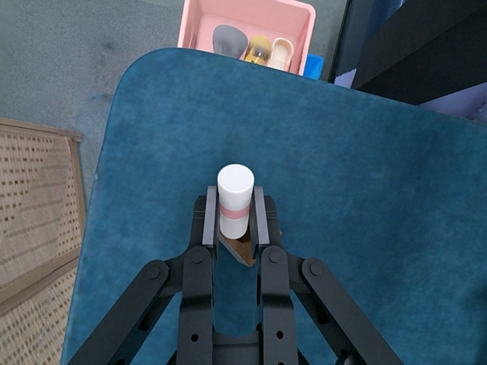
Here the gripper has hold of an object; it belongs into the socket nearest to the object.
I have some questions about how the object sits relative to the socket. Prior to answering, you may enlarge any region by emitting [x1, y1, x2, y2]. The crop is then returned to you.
[180, 160, 320, 300]
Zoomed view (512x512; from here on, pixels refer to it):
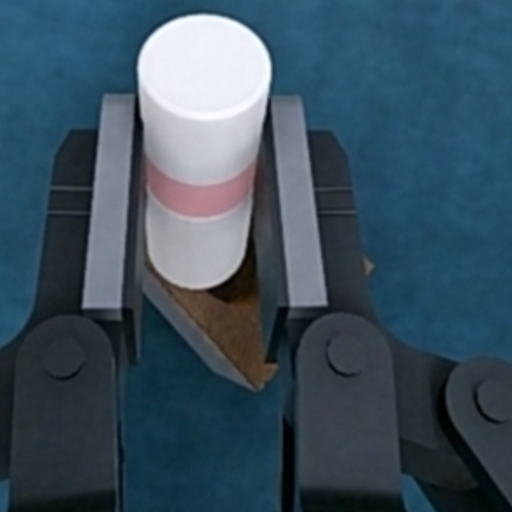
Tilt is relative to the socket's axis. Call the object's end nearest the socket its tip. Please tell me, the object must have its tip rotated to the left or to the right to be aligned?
To the left.
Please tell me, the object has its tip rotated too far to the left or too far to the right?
Too far to the right.
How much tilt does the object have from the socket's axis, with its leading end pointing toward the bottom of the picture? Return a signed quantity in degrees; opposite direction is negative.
22
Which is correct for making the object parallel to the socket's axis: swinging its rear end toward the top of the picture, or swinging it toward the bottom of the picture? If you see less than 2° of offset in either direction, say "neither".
Down
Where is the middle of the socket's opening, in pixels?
[242, 250]
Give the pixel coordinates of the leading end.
[196, 244]
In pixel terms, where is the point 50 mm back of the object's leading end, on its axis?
[203, 102]
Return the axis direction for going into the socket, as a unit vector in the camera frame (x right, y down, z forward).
[-0.19, 0.25, 0.95]
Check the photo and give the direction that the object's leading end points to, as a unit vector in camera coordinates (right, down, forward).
[-0.06, 0.60, 0.80]
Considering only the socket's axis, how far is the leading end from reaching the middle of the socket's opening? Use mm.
Can't tell exactly from nearly end-on: roughly 1 to 20 mm. A look from the side would settle it.
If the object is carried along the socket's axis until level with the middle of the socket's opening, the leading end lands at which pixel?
[189, 247]
